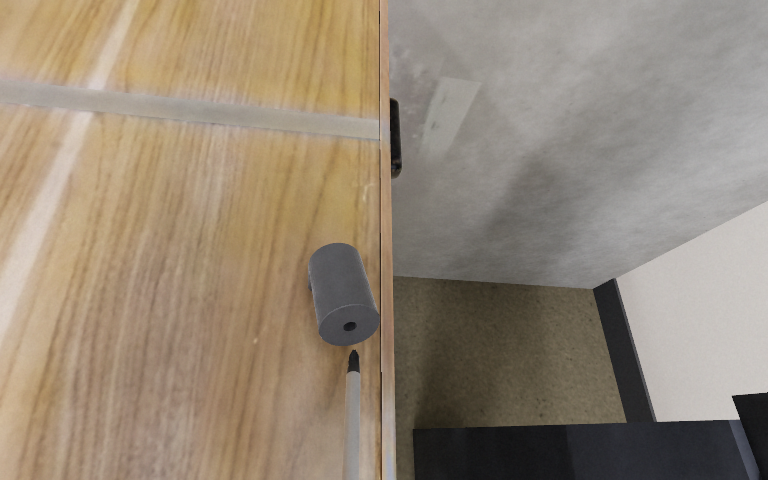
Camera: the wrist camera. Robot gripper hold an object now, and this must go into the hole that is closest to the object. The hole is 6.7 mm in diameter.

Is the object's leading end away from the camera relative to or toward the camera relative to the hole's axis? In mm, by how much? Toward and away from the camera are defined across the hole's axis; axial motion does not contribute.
2.6 mm away
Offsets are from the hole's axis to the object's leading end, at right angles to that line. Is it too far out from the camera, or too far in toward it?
Too far out from the camera, 2.6 mm.
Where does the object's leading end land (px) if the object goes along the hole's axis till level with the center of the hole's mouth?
(349, 330)
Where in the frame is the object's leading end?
(354, 350)
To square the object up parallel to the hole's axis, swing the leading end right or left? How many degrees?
11 degrees left
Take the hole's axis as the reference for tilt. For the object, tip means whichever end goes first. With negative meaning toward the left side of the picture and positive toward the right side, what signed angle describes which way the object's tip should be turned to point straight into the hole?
-11°
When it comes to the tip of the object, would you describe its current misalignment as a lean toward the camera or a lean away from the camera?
Away
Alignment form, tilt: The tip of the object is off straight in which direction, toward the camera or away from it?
The tip is off straight by 7° away from the camera.
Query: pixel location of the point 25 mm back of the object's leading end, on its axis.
(352, 398)
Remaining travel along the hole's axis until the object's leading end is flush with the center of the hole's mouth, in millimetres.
11.9 mm
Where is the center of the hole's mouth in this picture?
(350, 326)
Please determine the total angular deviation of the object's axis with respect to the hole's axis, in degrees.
13
